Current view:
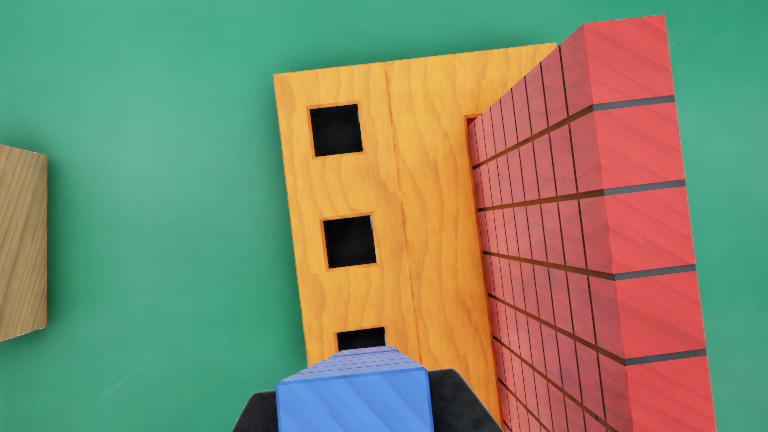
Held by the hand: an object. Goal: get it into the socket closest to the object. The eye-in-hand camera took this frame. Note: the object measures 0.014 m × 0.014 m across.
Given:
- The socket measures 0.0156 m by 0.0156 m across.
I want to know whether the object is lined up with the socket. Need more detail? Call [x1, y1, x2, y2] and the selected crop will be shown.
[260, 232, 460, 432]
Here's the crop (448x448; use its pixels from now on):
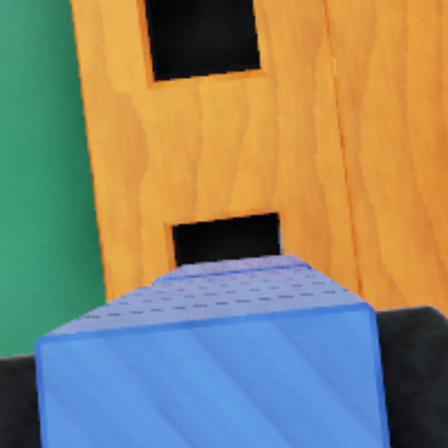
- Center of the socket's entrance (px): (231, 273)
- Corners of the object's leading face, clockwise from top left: (181, 265), (294, 253), (306, 369), (192, 381)
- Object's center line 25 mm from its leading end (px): (242, 329)
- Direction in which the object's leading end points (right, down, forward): [-0.01, 0.16, 0.99]
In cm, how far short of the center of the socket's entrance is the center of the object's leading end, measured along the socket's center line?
Hard to tell from nearly end-on: roughly 1.10 to 3.60 cm. A look from the side would help.
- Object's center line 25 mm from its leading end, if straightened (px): (248, 362)
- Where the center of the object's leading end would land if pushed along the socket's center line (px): (239, 272)
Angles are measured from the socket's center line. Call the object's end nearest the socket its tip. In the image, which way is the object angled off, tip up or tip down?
Tip down
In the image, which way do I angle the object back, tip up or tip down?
Tip up
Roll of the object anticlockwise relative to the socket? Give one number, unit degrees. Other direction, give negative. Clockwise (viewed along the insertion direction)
-1
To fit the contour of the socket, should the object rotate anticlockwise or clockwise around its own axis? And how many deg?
Anticlockwise, 1°
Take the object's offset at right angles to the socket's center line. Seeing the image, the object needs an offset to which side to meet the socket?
The left
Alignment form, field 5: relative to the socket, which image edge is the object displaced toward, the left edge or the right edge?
Right edge
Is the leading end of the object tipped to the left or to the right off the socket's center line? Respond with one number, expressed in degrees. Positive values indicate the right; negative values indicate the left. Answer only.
1
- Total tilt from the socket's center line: 8°
